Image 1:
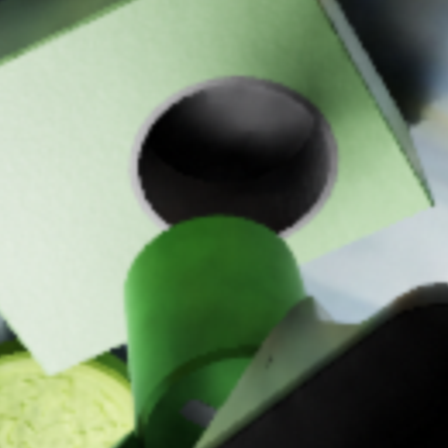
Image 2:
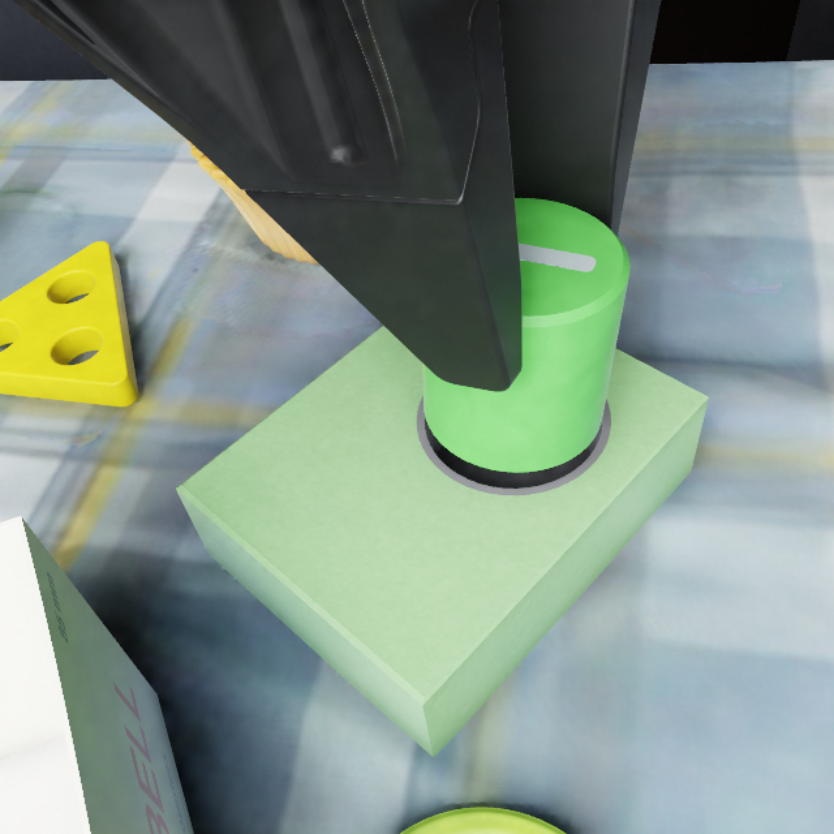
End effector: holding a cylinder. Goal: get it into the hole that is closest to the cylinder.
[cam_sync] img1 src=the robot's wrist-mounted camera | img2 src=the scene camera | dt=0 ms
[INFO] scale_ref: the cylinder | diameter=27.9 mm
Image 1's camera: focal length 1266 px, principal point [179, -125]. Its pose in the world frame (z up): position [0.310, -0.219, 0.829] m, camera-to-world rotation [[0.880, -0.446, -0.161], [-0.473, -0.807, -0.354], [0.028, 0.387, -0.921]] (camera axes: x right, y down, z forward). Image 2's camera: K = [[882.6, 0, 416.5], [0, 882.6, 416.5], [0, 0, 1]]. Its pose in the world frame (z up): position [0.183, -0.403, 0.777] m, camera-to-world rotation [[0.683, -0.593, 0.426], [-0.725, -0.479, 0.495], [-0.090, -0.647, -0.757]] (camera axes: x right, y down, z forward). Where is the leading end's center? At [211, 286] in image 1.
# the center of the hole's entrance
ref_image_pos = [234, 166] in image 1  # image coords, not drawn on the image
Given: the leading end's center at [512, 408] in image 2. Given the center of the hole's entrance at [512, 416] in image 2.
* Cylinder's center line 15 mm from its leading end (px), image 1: [224, 354]
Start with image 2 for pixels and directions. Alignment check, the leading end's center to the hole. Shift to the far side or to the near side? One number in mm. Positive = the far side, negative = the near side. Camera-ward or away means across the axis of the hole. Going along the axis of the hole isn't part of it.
11.8
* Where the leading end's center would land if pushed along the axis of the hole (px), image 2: [513, 468]
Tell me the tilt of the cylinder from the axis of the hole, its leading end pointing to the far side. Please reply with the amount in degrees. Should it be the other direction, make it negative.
-3
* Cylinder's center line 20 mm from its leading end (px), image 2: [519, 310]
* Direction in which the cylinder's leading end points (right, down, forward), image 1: [-0.10, -0.37, 0.93]
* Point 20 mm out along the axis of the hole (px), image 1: [243, 246]
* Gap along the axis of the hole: 16.0 mm
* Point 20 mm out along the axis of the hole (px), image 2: [511, 337]
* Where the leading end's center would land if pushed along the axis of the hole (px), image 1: [206, 221]
